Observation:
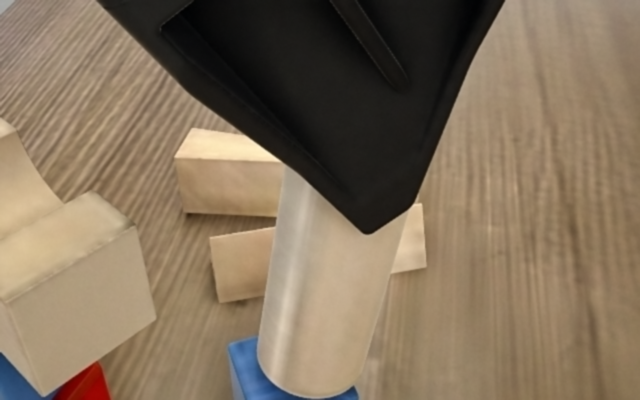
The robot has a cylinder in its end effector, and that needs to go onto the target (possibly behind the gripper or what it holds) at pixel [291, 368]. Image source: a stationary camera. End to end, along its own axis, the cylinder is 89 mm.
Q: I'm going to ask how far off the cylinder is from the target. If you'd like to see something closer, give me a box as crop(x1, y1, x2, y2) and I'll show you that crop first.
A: crop(210, 130, 480, 400)
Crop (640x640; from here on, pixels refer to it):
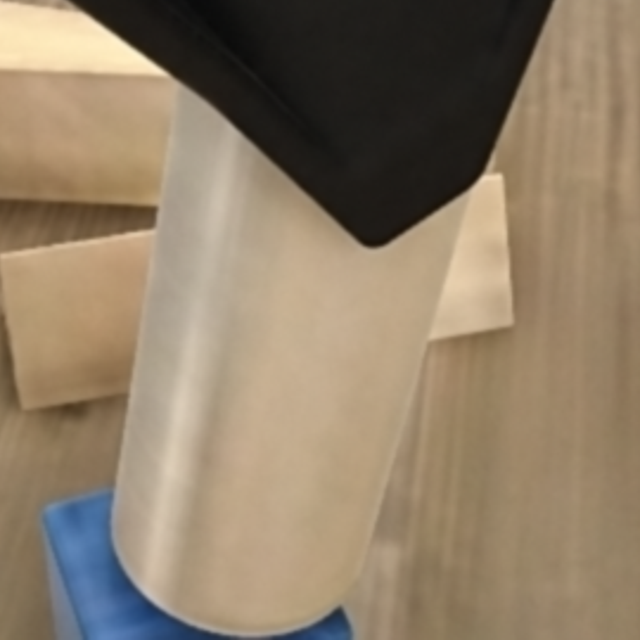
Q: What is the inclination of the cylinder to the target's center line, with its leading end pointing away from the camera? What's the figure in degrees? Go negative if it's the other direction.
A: -2
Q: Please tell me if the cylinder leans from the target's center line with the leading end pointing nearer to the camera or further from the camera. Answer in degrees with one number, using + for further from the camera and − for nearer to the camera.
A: -2
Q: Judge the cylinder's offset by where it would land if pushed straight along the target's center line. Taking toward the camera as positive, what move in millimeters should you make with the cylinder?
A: 1.3 mm
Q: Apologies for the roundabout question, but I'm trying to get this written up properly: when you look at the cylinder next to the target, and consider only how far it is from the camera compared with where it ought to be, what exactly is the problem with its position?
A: It's too far from the camera
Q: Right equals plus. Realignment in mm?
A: -5.3 mm
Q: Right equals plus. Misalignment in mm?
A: 5.3 mm
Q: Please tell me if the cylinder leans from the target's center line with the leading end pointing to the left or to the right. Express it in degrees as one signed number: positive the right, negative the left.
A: -9
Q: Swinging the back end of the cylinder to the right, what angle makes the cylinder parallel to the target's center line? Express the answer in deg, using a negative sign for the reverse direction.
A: -9
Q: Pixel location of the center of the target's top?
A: (192, 565)
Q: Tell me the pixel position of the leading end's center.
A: (238, 531)
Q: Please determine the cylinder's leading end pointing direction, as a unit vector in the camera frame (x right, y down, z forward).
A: [-0.15, 0.78, 0.61]
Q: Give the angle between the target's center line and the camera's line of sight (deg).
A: 37 deg
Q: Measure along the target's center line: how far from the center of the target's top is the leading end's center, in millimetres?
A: 4.1 mm
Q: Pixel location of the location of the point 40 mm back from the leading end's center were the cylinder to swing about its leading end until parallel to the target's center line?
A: (235, 278)
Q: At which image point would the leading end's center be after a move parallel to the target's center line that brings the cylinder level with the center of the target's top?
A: (238, 554)
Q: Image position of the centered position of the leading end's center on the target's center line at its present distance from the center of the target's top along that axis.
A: (192, 542)
